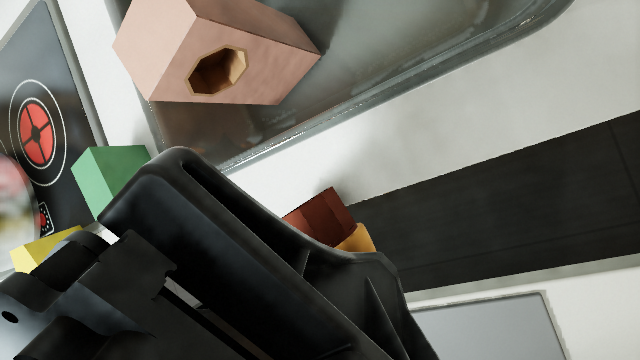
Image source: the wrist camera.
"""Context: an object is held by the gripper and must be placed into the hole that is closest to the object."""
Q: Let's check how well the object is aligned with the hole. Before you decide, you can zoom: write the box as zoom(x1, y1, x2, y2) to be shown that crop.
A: zoom(110, 10, 440, 340)
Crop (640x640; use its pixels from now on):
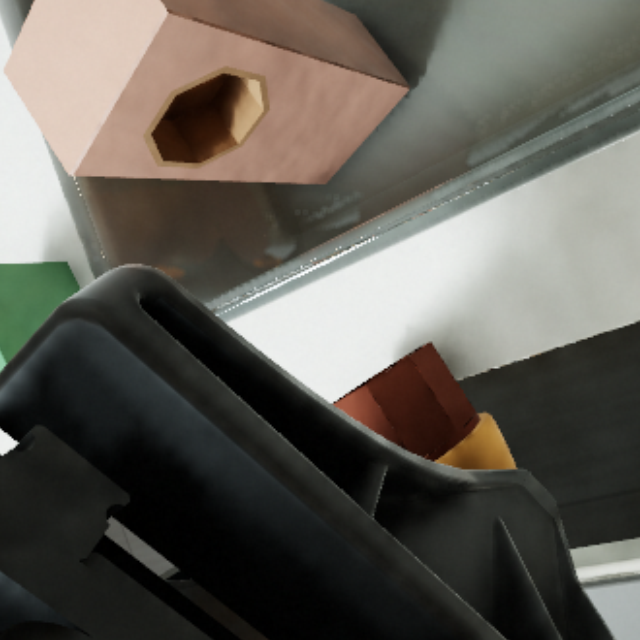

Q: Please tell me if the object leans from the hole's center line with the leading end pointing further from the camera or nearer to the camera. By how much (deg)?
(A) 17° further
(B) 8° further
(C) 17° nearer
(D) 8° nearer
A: D

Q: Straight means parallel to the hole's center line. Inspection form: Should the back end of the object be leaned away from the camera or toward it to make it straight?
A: The back end should be leaned 8° toward the camera.

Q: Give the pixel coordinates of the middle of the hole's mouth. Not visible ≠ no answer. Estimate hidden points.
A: [210, 121]

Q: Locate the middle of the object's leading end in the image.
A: [375, 373]

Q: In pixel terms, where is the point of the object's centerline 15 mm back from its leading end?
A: [409, 424]

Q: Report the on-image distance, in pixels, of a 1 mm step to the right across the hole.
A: 3.7

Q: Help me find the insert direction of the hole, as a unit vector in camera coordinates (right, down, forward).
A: [-0.57, -0.81, 0.15]

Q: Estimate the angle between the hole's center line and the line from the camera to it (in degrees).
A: 57

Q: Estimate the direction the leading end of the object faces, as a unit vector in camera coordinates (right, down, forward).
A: [-0.56, -0.83, 0.02]

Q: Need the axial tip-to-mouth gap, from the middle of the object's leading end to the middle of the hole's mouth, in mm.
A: 82

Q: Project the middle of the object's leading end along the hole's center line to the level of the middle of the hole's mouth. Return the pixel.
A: [205, 125]
